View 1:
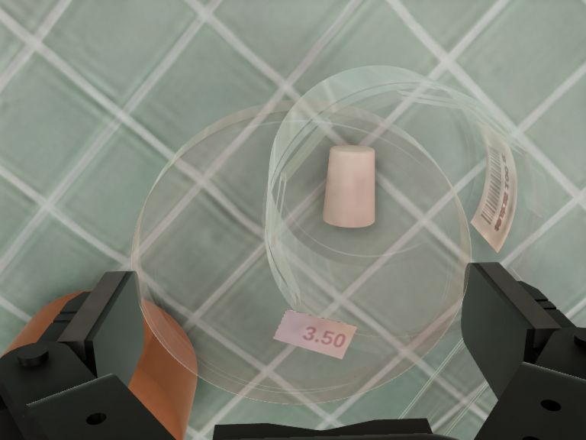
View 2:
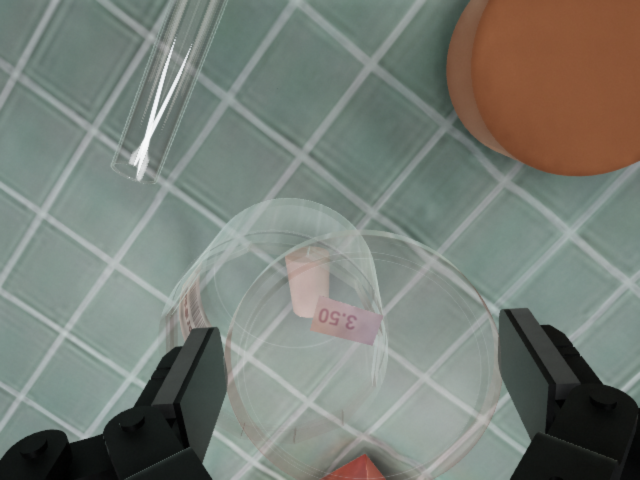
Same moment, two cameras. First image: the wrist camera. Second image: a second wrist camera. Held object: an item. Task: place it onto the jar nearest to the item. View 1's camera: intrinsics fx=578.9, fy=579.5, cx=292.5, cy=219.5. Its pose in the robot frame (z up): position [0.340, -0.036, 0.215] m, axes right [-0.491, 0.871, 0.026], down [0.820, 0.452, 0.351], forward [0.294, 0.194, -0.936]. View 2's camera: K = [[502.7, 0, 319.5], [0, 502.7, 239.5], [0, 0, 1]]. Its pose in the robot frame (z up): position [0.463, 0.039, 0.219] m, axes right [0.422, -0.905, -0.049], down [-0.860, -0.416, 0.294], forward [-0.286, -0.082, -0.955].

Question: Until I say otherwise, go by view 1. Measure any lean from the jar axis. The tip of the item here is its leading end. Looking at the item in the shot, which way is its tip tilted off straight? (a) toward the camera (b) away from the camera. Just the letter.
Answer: a

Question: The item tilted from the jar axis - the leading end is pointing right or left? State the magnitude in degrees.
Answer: right, 2 degrees

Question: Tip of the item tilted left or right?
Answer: Right
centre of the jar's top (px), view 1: (407, 233)
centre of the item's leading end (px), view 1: (300, 257)
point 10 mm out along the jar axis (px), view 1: (415, 247)
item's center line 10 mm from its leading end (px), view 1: (302, 277)
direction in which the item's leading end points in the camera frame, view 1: [-0.03, -0.45, 0.89]
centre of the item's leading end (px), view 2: (360, 358)
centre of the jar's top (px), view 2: (272, 352)
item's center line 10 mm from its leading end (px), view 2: (360, 373)
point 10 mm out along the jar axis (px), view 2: (268, 368)
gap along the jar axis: 11 mm
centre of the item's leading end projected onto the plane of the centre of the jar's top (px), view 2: (359, 342)
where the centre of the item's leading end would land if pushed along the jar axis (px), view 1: (299, 241)

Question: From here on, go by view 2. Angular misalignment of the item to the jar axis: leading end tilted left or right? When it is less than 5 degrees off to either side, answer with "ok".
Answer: ok
